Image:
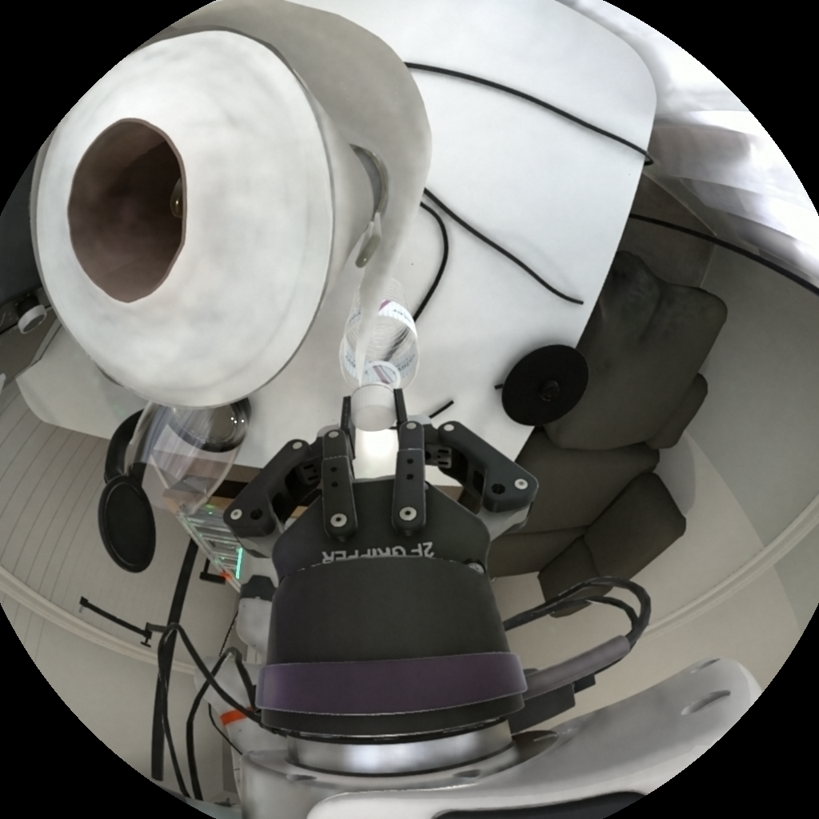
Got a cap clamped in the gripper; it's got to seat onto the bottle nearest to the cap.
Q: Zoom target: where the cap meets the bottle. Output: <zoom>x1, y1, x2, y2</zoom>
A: <zoom>320, 350, 420, 450</zoom>
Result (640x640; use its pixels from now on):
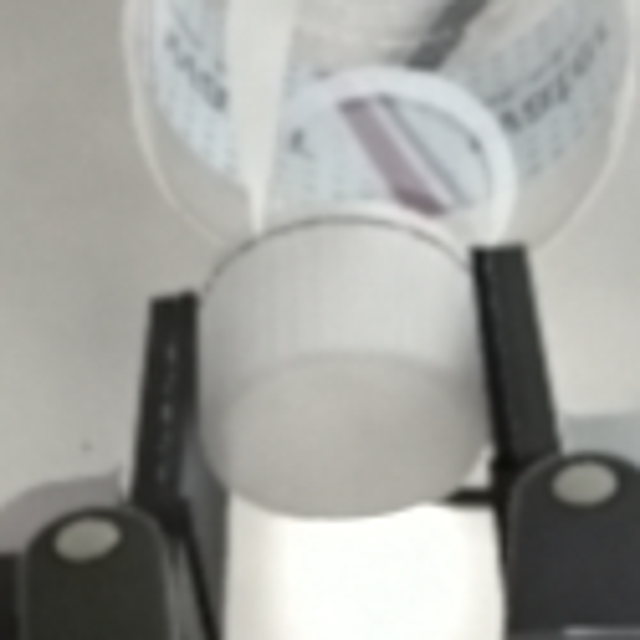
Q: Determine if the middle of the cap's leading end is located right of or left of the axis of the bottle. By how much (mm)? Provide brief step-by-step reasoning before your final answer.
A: Leading end at (339, 299), bottle at (384, 279)
Gap along the axis ≈ 5.9 mm
Pushed straight on, it lands at (340, 264)
Its miss has a component of 44.4 px left
Scale that way ≈ 9.94 px/mm
Offset = 44.4 / 9.94 = 4.5 mm
Answer: 4.5 mm left
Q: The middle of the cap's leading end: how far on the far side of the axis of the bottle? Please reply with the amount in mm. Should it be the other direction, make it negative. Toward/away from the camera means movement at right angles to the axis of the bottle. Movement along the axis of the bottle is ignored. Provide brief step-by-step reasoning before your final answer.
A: Leading end at (339, 299), bottle at (384, 279)
Gap along the axis ≈ 5.9 mm
Pushed straight on, it lands at (340, 264)
Its miss has a component of 14.4 px towards the camera
Scale that way ≈ 8.1 px/mm
Offset = 14.4 / 8.1 = 1.8 mm
Answer: -1.8
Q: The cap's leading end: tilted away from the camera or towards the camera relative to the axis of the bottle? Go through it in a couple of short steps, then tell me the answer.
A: Leading end at (339, 299)
10 mm back along its center line: (343, 377)
If it were straight, that would be at (337, 362)
The difference has a component of 16.1 px away from the camera
At about 8.33 px/mm, that's 16.1 / 8.33 = 1.9 mm
Its back end leans asin(1.9 / 10) = 11° that way, so its leading end points towards the camera
Answer: towards
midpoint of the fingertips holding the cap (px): (347, 353)
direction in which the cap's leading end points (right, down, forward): [-0.11, -0.76, 0.64]
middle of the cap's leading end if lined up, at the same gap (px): (384, 314)
